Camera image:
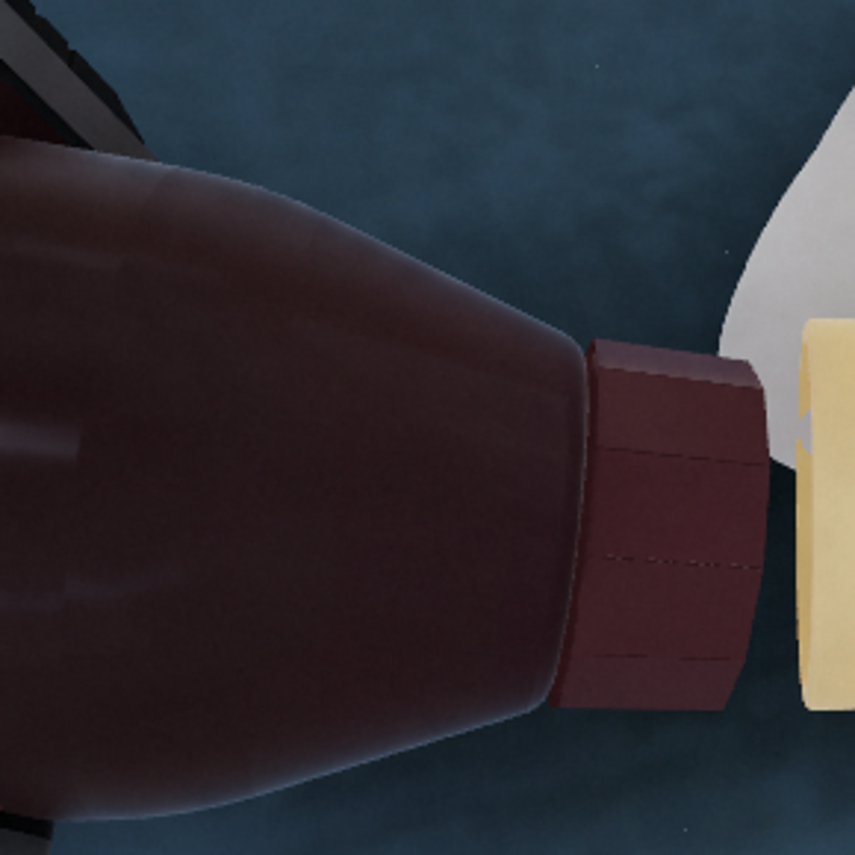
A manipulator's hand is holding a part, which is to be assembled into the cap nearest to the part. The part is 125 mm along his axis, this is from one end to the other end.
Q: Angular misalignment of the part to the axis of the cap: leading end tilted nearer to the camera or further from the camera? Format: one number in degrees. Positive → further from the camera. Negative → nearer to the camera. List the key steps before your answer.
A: If it were straight, the part would be seen about 91° from end-on
It's seen about 79° from end-on
Its back end leans 91 - 79 = 12° nearer to the camera, so its leading end points further from the camera
=> +12
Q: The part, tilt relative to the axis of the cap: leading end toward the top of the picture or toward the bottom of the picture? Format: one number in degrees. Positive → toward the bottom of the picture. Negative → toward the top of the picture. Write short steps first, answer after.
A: Leading end at (726, 536)
50 mm back along its center line: (136, 488)
If it were straight, that would be at (168, 540)
The difference has a component of 51.4 px toward the top of the picture
At about 11.05 px/mm, that's 51.4 / 11.05 = 4.7 mm
Its back end leans asin(4.7 / 50) = 5° that way, so its leading end points toward the bottom of the picture
=> +5
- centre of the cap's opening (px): (803, 514)
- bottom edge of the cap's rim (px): (804, 690)
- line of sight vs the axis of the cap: 87°
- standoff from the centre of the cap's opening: 8.1 mm
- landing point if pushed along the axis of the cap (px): (805, 535)
